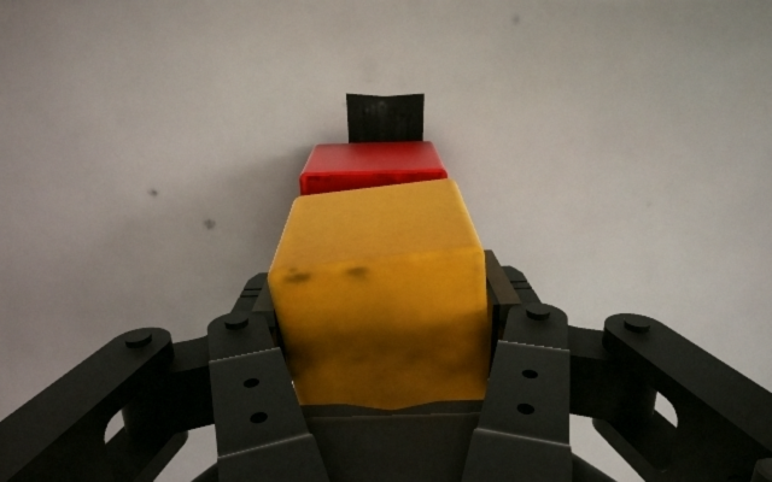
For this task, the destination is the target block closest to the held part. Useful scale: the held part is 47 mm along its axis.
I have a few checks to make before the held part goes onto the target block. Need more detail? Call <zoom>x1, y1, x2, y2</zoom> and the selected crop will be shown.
<zoom>240, 100, 520, 380</zoom>
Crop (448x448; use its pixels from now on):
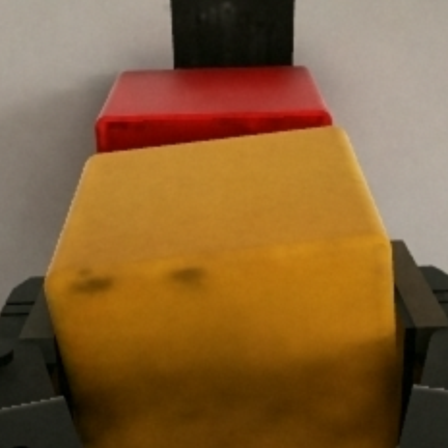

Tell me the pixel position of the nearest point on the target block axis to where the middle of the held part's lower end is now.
[216, 251]

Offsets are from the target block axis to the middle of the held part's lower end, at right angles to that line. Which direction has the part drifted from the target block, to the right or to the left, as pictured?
It has drifted to the right.

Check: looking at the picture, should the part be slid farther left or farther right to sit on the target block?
Farther left

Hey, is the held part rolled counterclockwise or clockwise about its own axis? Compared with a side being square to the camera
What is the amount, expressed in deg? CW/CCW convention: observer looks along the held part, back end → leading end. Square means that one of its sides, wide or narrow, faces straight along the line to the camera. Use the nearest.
Counterclockwise, 5 degrees

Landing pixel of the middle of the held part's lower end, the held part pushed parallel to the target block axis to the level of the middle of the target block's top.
[229, 230]

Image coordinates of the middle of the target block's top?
[217, 230]

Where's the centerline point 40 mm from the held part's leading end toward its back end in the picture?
[234, 374]

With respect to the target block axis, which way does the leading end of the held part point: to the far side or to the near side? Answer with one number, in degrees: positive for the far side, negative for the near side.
-4

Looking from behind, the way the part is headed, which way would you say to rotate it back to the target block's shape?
Clockwise.

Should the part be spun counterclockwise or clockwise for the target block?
Clockwise

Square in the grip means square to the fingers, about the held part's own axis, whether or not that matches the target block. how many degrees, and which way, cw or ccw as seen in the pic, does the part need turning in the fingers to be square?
6° cw

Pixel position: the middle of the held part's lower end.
[229, 251]
